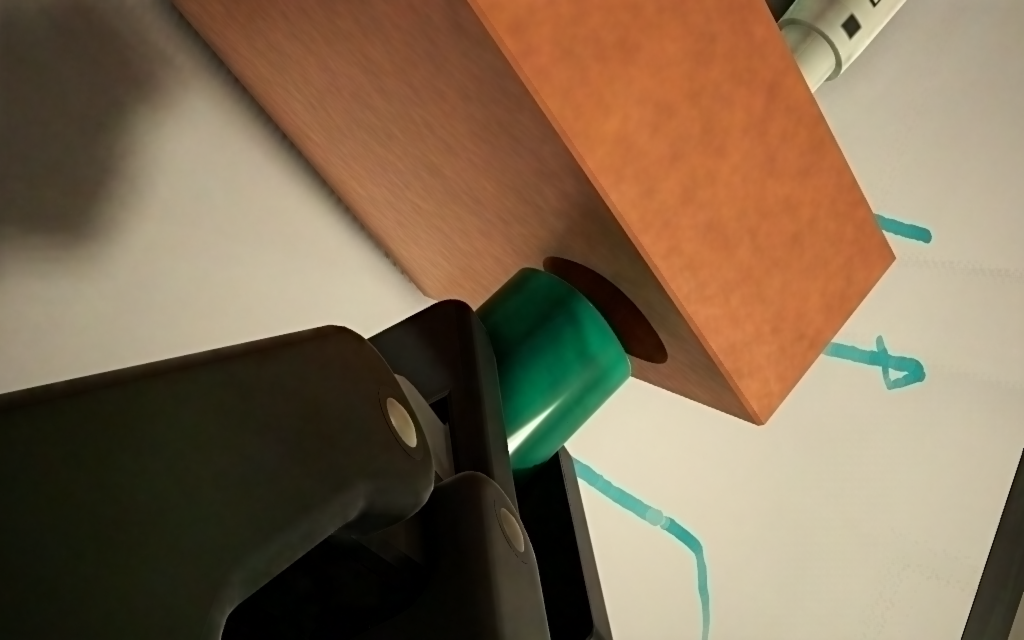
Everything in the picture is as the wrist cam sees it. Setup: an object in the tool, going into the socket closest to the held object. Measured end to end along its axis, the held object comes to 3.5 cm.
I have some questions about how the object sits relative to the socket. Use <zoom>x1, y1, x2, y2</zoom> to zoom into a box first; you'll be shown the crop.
<zoom>430, 170, 700, 440</zoom>
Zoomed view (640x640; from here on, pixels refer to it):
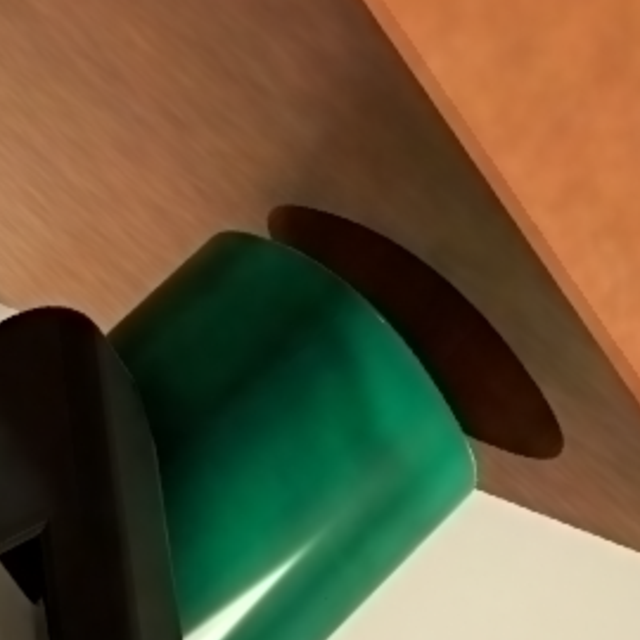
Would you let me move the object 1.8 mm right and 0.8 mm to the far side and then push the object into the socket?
No. Swing the object's rear end 4 deg right, pivoting on its leading end. Then make that move, and slide it straight in.
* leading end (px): (344, 361)
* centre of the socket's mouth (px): (412, 333)
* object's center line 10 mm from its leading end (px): (213, 487)
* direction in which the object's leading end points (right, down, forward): [0.70, -0.66, 0.28]
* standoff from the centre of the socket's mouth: 3.9 mm
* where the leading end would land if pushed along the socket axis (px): (390, 308)
